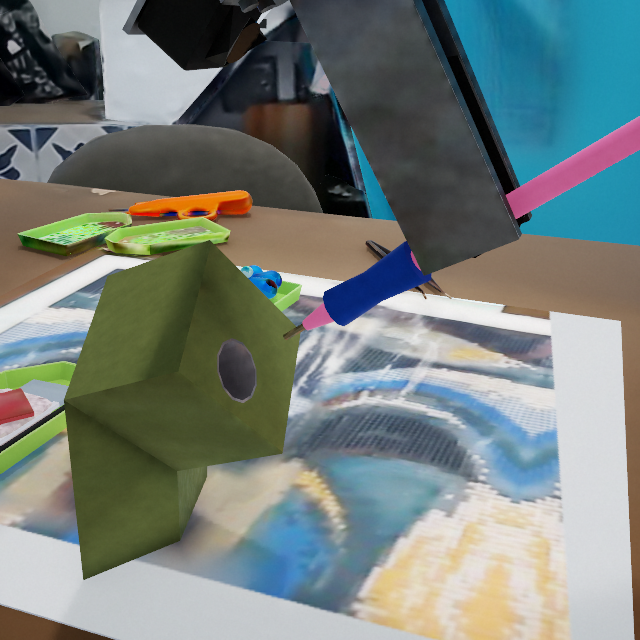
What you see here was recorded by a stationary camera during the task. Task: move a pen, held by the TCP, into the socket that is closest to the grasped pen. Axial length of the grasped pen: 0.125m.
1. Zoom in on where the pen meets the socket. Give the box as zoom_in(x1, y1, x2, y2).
zoom_in(160, 210, 440, 490)
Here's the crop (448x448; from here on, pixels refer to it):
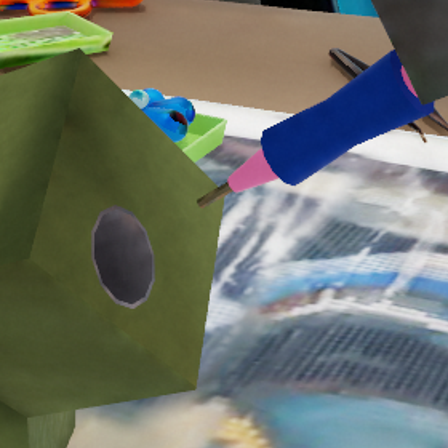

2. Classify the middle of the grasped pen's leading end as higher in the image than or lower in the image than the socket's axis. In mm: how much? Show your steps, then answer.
Leading end at (200,203), socket at (124,256)
Gap along the axis ≈ 13.4 mm
Pushed straight in, it lands at (139,219)
Its miss has a component of 32.6 px toward the top of the picture
Scale that way ≈ 5.57 px/mm
Offset = 32.6 / 5.57 = 5.9 mm
Answer: 5.9 mm higher

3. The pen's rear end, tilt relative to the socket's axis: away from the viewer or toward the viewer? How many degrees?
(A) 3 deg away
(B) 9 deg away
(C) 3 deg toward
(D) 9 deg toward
C

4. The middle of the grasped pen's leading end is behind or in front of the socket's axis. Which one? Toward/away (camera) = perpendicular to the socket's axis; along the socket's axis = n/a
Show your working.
Leading end at (200,203), socket at (124,256)
Gap along the axis ≈ 13.4 mm
Pushed straight in, it lands at (139,219)
Its miss has a component of 24.2 px away from the viewer
Scale that way ≈ 3.21 px/mm
Offset = 24.2 / 3.21 = 7.5 mm
Answer: behind

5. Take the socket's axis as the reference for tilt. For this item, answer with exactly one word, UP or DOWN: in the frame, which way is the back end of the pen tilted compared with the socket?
UP

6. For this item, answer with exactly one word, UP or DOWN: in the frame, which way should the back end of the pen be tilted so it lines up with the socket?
DOWN

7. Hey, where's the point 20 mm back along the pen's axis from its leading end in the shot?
(286,154)

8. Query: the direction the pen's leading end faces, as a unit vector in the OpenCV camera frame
[-0.75, 0.43, 0.50]

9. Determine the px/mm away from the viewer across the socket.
3.3

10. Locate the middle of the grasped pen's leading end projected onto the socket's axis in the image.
(186,241)

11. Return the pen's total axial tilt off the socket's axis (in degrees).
13
